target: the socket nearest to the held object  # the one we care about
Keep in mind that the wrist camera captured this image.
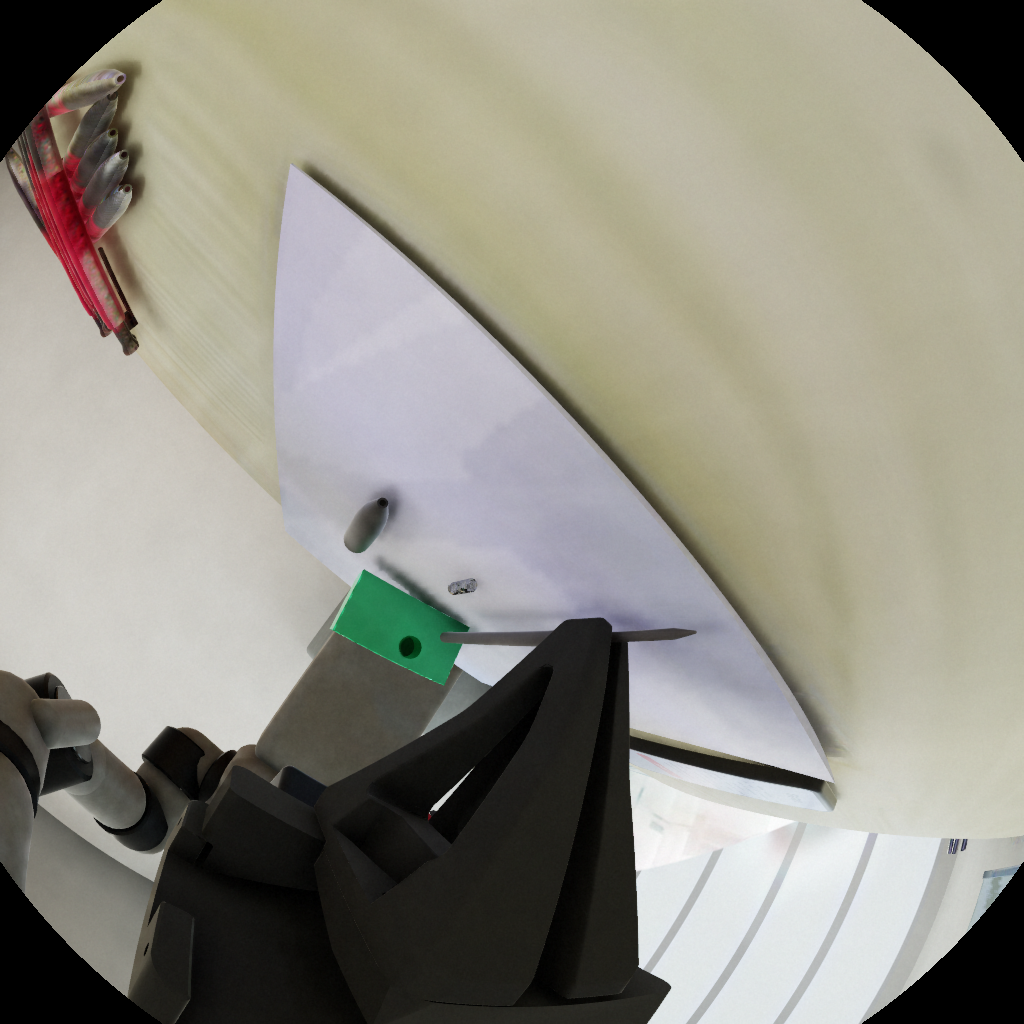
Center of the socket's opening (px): (410, 647)
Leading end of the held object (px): (445, 637)
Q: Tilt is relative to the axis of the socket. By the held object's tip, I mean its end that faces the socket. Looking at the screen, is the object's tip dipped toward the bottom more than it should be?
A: Yes
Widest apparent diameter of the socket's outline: 23 px
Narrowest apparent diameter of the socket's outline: 22 px
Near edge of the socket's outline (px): (398, 645)
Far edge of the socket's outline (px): (421, 648)
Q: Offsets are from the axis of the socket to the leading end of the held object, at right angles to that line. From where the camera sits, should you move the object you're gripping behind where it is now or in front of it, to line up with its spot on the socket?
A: In front
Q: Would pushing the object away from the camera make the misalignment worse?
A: Yes
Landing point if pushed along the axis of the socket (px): (429, 635)
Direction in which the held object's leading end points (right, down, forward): [-0.55, 0.24, 0.80]
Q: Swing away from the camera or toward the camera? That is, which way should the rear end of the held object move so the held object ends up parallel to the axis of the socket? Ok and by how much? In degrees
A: Toward, 6 degrees
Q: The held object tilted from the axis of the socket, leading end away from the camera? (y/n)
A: No
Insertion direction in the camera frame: [-0.46, 0.24, 0.85]
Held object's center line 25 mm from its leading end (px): (474, 638)
